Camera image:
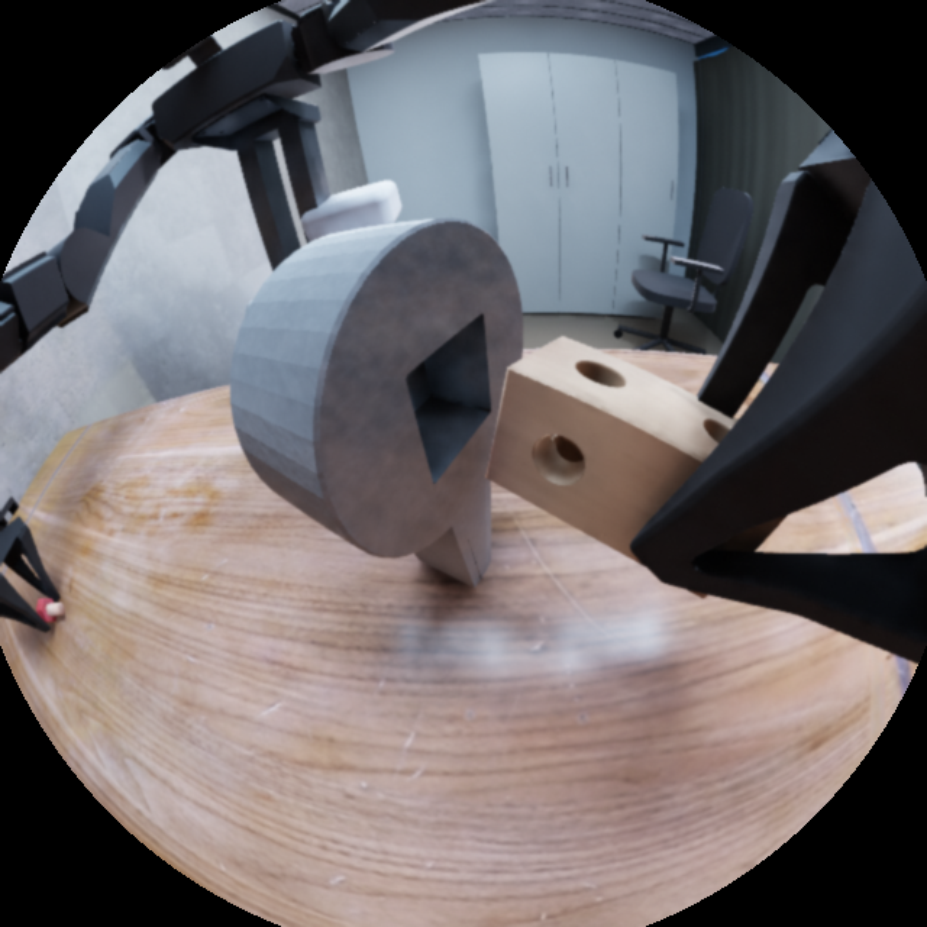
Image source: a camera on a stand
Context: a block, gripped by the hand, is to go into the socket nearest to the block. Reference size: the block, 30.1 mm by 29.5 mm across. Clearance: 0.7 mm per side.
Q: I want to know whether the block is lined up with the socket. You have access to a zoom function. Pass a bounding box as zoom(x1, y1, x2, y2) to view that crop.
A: zoom(380, 150, 810, 580)
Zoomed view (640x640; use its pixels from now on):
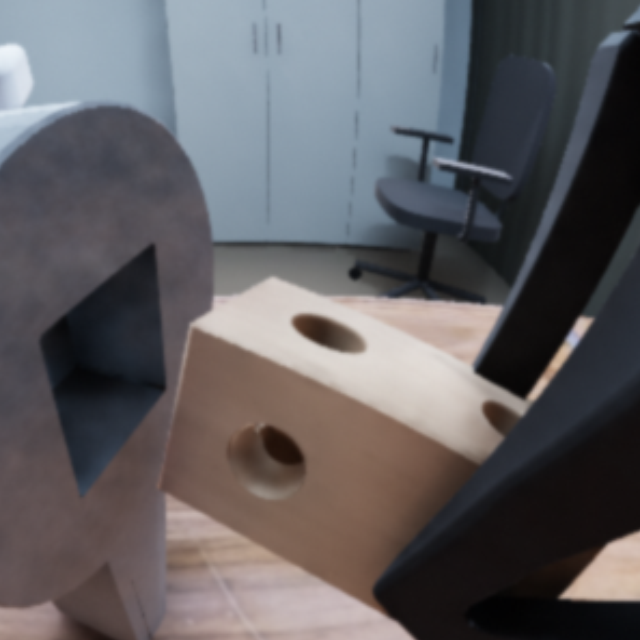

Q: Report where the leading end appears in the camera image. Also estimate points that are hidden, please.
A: (216, 377)

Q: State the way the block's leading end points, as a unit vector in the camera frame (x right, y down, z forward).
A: [-0.81, -0.45, 0.38]

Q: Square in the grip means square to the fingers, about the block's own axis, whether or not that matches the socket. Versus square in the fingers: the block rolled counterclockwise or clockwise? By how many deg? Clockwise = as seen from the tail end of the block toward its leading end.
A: 13° clockwise

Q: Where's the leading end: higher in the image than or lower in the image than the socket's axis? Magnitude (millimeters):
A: 2.8 mm higher

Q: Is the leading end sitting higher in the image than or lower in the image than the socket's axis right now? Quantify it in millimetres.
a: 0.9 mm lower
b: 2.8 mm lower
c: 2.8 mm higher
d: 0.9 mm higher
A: c

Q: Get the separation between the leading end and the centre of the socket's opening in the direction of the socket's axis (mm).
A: 13.6

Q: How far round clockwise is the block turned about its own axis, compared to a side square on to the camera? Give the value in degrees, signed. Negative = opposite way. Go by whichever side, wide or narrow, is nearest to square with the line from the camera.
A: -31

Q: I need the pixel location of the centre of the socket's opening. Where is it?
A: (117, 369)

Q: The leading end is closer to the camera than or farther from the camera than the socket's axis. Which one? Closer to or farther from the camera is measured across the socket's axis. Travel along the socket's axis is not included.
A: farther

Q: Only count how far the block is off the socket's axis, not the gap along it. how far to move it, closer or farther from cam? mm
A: closer, 8.7 mm

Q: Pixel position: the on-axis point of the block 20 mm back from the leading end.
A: (326, 429)

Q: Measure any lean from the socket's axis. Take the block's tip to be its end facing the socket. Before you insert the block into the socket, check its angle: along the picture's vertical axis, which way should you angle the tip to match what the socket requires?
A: Down

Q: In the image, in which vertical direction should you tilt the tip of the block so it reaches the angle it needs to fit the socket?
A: Down

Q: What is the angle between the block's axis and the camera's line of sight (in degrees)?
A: 73

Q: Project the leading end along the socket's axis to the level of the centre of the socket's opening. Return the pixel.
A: (144, 358)

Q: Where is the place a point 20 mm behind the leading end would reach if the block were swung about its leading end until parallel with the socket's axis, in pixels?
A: (333, 411)

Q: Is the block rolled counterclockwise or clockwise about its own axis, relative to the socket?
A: clockwise

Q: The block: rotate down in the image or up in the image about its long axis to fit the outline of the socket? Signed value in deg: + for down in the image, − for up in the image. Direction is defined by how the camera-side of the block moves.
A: 11

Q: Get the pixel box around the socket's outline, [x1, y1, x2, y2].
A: [38, 241, 166, 499]
